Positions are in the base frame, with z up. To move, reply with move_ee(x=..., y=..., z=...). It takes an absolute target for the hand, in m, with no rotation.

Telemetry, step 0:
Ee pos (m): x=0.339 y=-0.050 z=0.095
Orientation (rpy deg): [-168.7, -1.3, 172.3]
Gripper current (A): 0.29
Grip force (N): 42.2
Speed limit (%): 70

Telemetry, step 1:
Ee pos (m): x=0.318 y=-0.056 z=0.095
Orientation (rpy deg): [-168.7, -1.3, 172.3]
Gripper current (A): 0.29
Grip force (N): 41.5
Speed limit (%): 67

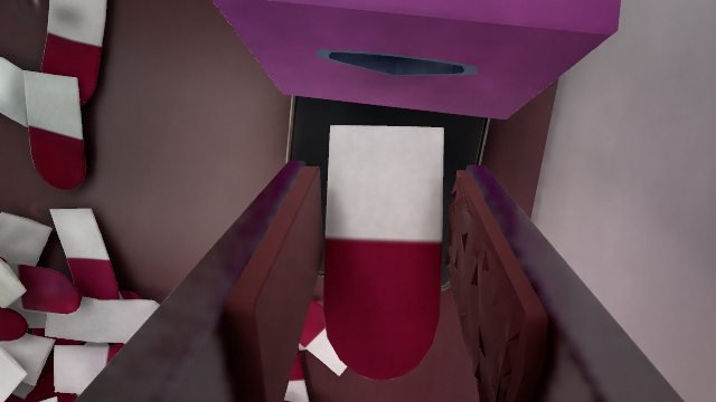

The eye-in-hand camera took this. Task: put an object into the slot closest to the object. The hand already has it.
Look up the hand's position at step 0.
x=0.339 y=-0.050 z=0.095
